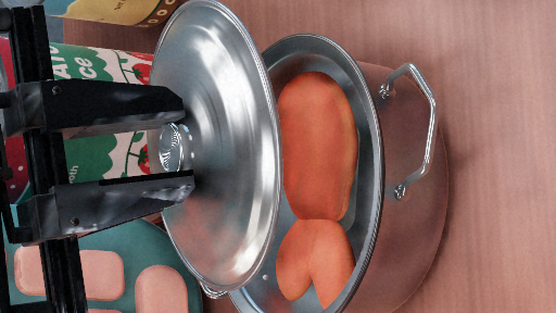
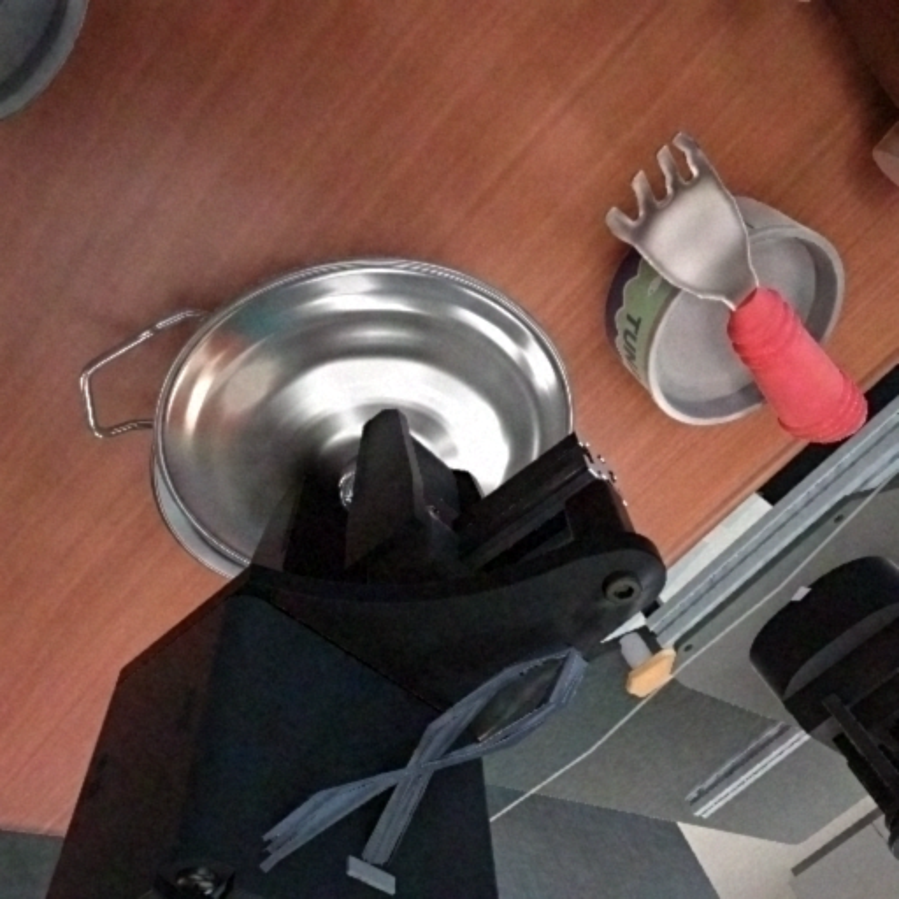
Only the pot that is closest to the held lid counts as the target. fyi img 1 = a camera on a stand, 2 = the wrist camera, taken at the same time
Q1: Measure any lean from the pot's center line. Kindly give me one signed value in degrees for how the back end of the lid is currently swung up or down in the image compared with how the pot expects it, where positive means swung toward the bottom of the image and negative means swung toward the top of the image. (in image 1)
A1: +10°
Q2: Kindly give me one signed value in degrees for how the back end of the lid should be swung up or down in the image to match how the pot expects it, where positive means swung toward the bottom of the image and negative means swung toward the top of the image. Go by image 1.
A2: -10°
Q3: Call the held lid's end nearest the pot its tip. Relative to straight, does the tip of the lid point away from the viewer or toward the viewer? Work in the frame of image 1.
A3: toward
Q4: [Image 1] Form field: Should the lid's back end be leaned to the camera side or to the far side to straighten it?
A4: The back end should be leaned 5° to the camera side.
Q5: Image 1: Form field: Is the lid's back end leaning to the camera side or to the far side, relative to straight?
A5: The back end leans 5° to the far side.
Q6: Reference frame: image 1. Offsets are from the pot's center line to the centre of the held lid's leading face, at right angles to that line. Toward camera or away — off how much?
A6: 17 mm away from the camera.
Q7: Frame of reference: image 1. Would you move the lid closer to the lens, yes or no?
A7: Yes
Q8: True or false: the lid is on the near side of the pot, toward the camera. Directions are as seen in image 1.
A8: False
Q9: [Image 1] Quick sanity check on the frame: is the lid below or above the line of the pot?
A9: Above
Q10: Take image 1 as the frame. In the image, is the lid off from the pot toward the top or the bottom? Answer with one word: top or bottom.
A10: top
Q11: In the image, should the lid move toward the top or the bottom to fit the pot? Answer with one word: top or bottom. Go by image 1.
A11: bottom
